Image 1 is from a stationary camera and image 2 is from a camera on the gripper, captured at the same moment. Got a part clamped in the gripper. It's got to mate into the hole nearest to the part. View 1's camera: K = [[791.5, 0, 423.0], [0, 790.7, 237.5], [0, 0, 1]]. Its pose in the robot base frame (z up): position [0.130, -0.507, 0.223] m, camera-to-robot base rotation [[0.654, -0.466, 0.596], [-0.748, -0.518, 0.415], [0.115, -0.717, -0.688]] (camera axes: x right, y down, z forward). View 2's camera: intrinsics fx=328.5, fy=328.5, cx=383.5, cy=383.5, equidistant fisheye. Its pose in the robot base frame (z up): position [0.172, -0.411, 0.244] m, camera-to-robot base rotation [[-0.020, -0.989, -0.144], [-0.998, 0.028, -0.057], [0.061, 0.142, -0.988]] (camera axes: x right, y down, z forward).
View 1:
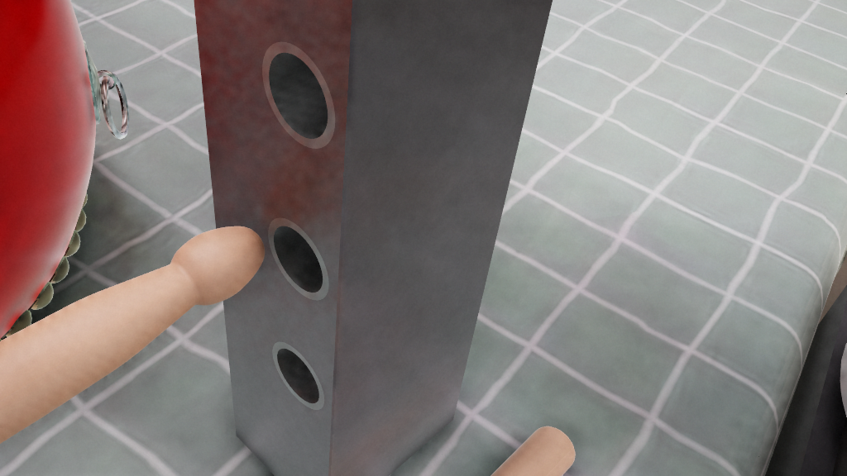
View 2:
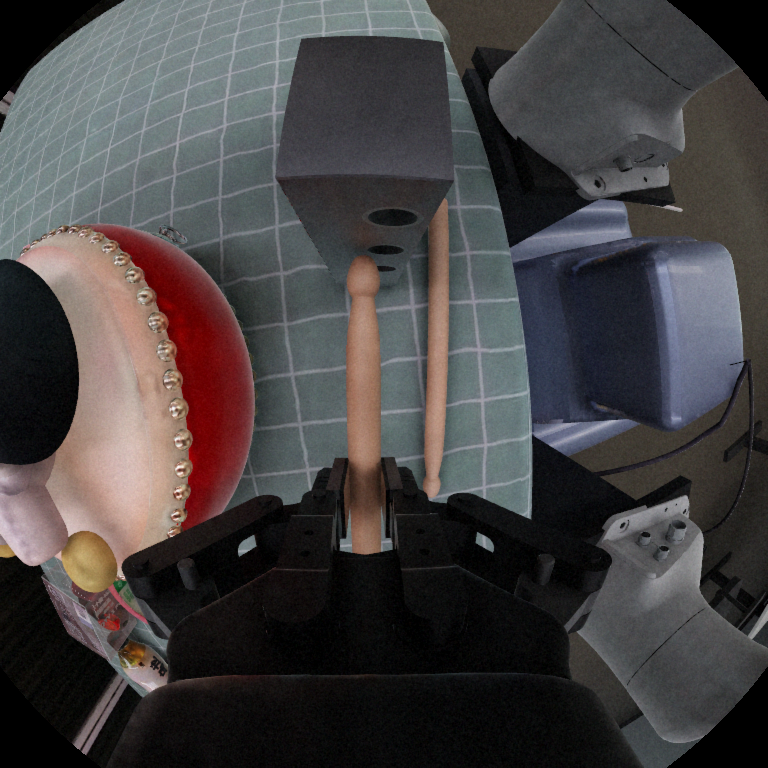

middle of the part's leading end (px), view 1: (257, 240)
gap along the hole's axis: 2.9 mm
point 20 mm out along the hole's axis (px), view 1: (218, 307)
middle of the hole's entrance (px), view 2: (385, 250)
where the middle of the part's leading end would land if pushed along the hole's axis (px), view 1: (268, 234)
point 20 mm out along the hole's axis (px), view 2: (384, 294)
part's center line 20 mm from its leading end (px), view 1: (177, 287)
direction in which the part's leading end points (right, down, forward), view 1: [0.67, -0.46, 0.58]
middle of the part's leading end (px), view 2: (363, 255)
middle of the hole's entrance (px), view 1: (297, 259)

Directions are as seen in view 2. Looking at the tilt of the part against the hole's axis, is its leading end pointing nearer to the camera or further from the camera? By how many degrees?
1° nearer

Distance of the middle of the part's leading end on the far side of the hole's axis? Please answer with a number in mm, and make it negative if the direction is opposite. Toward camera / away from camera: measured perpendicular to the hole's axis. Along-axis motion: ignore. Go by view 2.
-0.6

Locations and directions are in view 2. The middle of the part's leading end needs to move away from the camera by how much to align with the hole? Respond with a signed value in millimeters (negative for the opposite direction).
+0.6
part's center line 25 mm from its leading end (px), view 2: (363, 312)

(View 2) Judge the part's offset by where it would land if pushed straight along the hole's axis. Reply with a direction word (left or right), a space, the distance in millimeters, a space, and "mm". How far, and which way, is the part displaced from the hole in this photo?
left 9.5 mm

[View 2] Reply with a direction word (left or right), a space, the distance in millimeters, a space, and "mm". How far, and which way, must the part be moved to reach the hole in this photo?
right 9.5 mm
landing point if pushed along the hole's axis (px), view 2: (363, 249)

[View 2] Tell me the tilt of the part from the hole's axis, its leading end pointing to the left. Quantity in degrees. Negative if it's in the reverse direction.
+1

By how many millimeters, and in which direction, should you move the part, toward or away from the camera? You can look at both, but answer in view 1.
5.6 mm toward the camera

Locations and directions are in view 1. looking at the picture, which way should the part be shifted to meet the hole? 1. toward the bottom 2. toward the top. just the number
1
